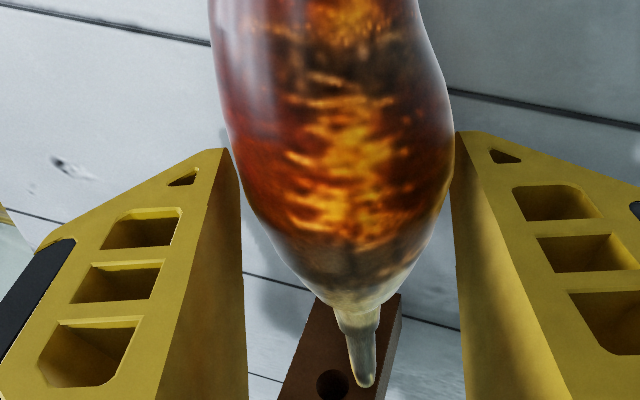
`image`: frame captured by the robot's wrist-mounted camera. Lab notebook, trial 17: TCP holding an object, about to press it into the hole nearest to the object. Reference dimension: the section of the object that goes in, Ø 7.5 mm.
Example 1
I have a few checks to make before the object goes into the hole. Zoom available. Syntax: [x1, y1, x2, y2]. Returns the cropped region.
[290, 250, 440, 400]
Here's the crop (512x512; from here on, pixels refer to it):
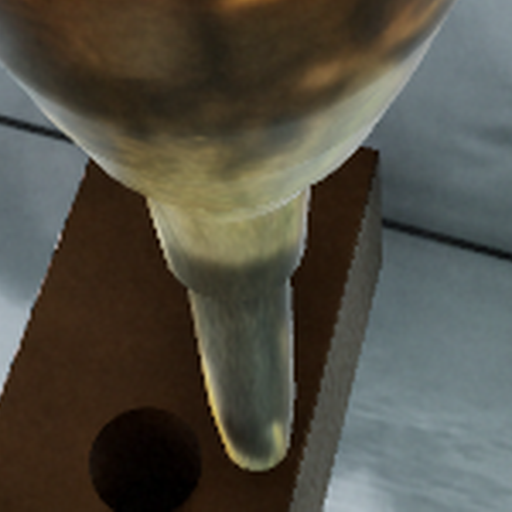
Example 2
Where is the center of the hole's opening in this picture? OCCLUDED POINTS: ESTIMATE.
(145, 461)
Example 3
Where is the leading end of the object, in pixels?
(257, 445)
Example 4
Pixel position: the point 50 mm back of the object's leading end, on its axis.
(203, 56)
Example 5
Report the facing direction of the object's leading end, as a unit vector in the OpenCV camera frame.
[0.13, 0.76, 0.63]
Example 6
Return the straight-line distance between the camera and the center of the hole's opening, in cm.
16.0 cm
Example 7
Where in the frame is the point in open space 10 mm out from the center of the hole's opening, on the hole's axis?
(132, 410)
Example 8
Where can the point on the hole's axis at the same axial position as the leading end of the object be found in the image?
(144, 458)
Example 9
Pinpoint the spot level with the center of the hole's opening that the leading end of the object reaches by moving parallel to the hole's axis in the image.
(258, 449)
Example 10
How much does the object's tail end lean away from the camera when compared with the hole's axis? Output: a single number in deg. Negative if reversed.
6
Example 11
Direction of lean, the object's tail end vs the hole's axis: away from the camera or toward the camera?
away
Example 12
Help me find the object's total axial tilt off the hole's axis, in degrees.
6 degrees
